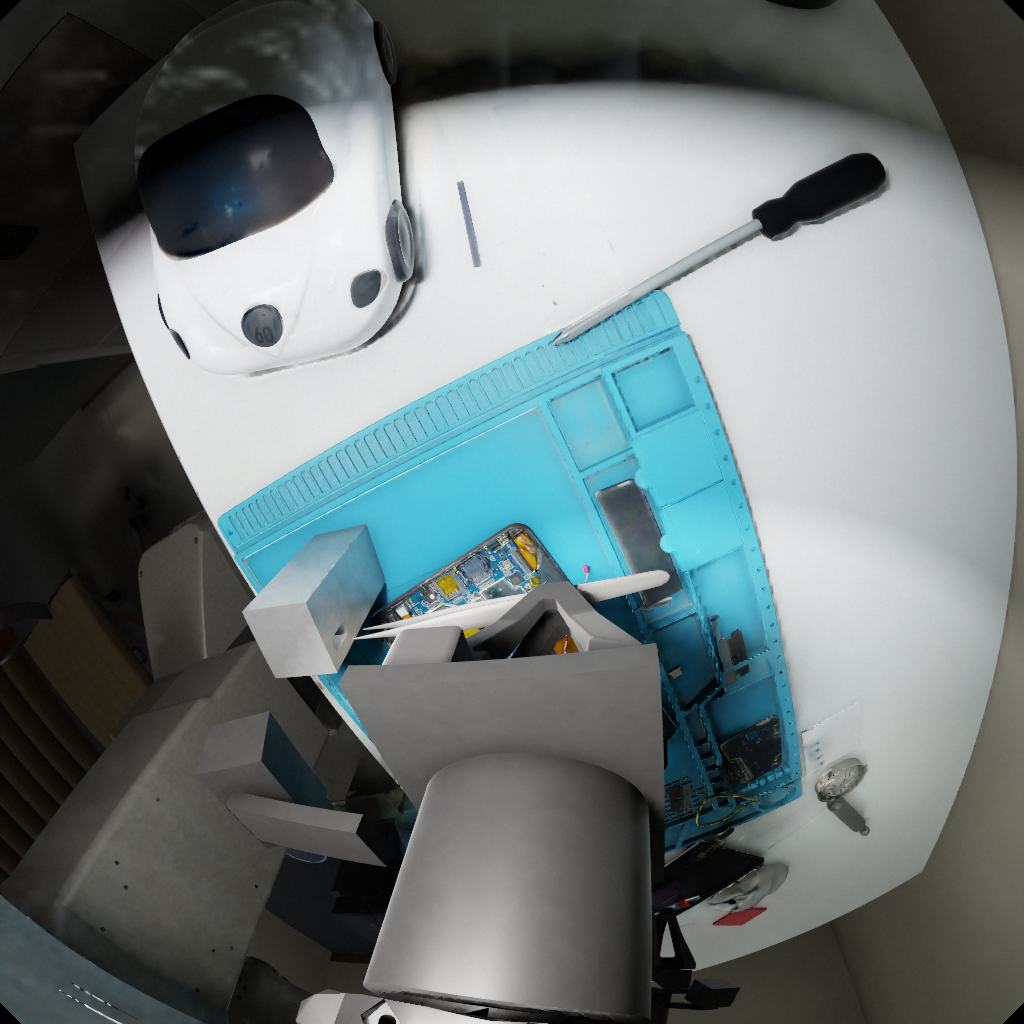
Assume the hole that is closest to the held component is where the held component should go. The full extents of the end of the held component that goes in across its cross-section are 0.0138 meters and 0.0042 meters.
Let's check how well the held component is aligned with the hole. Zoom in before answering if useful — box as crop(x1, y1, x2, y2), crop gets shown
crop(290, 560, 490, 760)
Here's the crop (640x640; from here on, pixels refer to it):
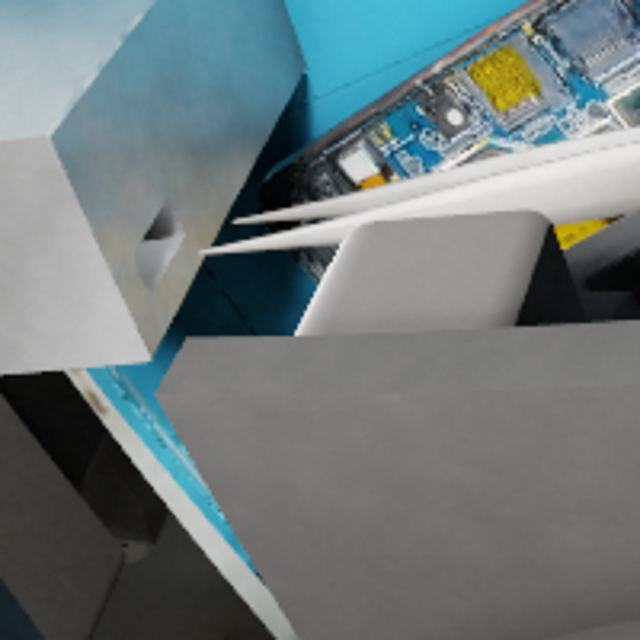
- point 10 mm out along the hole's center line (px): (221, 236)
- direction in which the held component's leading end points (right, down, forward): [-0.98, 0.21, 0.07]
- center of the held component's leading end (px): (216, 237)

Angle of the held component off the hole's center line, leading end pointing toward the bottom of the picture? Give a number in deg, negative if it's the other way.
0.6

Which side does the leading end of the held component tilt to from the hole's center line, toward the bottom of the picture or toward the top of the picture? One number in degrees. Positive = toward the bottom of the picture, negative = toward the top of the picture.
0.6
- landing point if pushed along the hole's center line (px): (145, 246)

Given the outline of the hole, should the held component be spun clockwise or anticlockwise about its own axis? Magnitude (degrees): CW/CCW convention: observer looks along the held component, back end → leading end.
14.7° anticlockwise

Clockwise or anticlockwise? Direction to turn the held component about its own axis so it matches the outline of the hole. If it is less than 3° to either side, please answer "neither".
anticlockwise
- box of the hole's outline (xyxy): [135, 199, 183, 291]
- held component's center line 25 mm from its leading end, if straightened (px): (383, 213)
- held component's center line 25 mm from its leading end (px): (384, 211)

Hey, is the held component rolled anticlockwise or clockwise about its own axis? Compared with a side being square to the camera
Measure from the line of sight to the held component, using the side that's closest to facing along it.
anticlockwise
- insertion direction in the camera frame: [-0.98, 0.20, 0.10]

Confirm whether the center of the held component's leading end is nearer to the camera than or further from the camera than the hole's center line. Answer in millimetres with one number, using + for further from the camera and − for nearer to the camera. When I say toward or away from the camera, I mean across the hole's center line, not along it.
-4.6
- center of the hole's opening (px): (160, 244)

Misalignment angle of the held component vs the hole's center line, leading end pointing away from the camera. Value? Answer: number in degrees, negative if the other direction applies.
-1.2
